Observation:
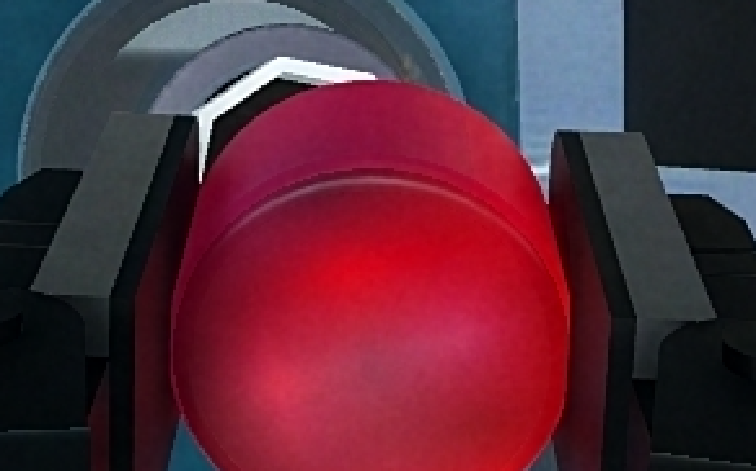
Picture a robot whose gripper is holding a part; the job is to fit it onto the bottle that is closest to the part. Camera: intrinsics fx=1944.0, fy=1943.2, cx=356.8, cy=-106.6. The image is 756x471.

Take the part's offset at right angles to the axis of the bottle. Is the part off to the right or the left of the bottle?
It's off to the right.
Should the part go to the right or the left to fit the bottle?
It should go to the left.
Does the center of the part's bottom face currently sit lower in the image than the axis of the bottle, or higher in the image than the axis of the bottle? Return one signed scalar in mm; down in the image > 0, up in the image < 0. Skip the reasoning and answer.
5.2
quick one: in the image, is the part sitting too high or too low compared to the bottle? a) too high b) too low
b
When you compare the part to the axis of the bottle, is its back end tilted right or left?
Left
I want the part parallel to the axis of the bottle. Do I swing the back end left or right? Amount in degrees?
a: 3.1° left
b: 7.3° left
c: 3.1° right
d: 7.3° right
d
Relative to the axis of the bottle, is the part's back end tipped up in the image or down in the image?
Down
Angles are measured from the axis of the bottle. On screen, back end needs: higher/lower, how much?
Higher, 19.4°
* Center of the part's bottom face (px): (370, 254)
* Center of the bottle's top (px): (305, 180)
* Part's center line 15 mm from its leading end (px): (371, 334)
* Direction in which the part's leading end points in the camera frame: [0.01, -0.22, 0.98]
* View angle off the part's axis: 23.0°
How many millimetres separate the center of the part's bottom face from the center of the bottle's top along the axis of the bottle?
Unclear from nearly end-on: roughly 17 to 37 mm. A side view would help.
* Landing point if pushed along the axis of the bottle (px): (327, 234)
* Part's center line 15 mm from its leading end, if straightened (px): (398, 266)
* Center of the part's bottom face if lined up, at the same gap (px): (344, 190)
